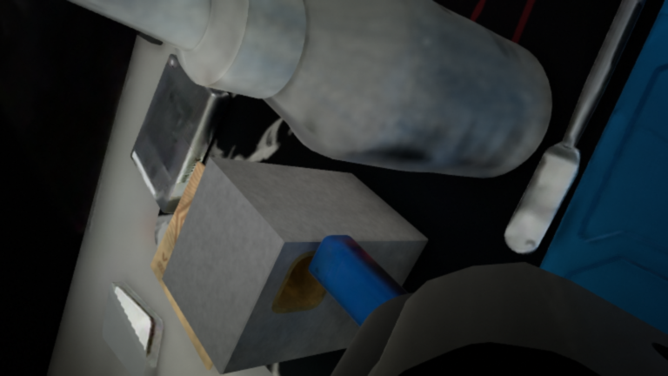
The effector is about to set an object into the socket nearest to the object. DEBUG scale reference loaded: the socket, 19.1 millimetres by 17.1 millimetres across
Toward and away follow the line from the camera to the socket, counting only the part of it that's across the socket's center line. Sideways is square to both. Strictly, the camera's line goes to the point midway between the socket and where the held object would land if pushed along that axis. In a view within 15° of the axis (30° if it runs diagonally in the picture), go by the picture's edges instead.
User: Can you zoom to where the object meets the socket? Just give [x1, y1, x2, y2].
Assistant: [260, 180, 440, 360]
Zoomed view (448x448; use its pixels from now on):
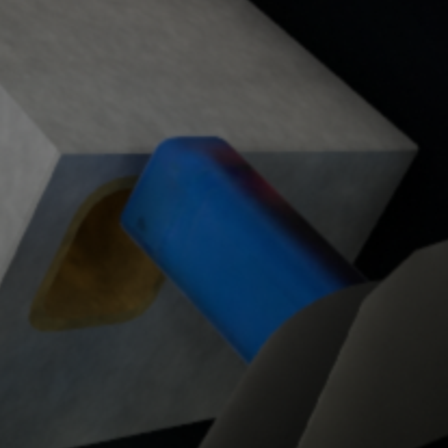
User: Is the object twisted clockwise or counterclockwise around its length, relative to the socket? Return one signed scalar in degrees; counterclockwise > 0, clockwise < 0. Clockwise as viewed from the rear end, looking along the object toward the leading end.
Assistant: 0
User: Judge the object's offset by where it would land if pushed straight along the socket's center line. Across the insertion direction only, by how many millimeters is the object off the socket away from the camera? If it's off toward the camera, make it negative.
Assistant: -7 mm
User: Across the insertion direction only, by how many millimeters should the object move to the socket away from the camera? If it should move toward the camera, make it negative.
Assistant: +7 mm
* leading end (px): (163, 175)
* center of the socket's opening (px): (120, 253)
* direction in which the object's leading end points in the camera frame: [-0.58, -0.52, 0.63]
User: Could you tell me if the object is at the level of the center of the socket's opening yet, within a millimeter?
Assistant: yes
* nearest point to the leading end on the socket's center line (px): (123, 257)
